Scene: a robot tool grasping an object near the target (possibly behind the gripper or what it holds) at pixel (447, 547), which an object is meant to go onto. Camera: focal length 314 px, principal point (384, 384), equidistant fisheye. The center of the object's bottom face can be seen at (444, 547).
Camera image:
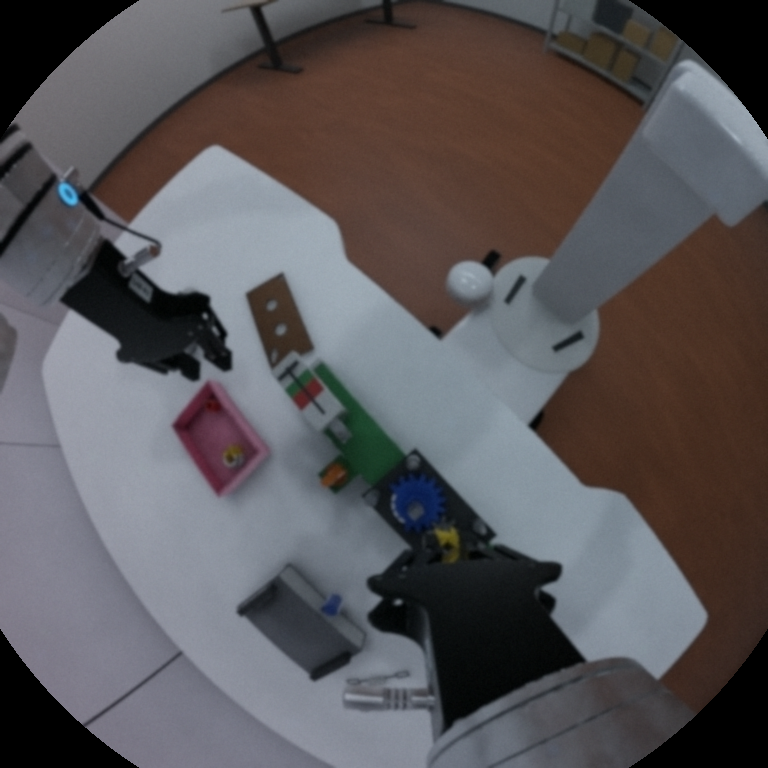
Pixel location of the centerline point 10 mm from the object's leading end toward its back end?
(447, 549)
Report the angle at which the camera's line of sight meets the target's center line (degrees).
22
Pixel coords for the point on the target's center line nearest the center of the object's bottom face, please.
(447, 549)
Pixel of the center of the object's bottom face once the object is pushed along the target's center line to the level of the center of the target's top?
(444, 545)
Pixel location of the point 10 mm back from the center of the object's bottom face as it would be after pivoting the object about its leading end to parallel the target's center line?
(446, 552)
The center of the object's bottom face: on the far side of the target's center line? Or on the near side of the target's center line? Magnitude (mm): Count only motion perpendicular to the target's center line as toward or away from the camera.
2 mm to the near side
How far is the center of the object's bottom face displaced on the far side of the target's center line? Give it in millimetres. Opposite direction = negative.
-2
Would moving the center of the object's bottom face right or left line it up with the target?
Right
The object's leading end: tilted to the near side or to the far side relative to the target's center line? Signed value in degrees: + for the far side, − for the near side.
10
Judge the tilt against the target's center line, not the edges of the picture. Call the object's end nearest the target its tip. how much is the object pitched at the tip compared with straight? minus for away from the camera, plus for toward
-10°
